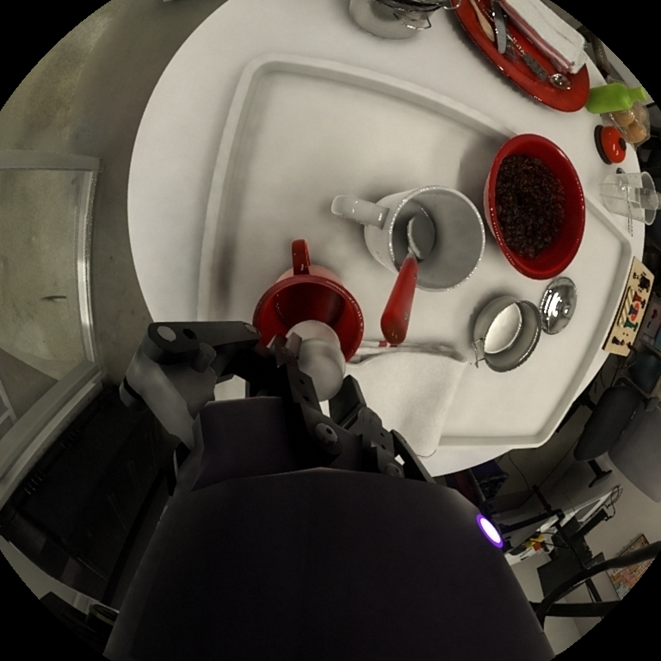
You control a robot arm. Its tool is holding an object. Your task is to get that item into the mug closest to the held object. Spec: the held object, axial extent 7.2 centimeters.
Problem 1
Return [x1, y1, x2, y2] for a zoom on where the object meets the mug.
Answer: [220, 190, 450, 420]
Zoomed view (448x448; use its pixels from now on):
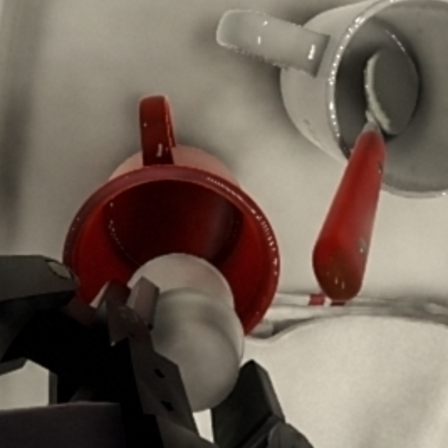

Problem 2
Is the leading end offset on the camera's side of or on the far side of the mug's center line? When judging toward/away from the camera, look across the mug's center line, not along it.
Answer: far side

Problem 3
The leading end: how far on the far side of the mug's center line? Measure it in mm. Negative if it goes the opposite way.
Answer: 10.6

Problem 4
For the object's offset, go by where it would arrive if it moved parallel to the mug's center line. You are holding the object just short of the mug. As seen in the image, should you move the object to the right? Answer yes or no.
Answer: No

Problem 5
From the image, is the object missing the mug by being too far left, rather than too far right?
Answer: No

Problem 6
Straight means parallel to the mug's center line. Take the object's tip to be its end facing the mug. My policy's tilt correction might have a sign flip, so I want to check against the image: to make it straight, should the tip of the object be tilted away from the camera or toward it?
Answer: The tip should be tilted toward the camera.

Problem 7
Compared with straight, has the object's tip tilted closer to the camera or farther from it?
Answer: Farther from the camera.

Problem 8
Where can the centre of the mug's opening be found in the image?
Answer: x=170, y=274

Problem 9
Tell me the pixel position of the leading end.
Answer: x=177, y=309

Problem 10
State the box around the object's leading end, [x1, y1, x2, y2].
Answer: [121, 253, 233, 361]

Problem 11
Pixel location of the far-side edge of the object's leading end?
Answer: x=176, y=361

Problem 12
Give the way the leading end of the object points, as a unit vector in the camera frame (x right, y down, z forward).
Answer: [-0.11, -0.18, 0.98]

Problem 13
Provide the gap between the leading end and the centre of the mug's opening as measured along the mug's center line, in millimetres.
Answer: 10.3 mm

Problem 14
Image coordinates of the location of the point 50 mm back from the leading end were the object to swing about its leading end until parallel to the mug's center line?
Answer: x=176, y=380

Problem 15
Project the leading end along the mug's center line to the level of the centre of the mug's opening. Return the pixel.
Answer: x=178, y=297

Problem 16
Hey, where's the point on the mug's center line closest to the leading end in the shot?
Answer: x=170, y=285

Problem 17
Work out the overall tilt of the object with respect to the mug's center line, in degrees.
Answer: 14°
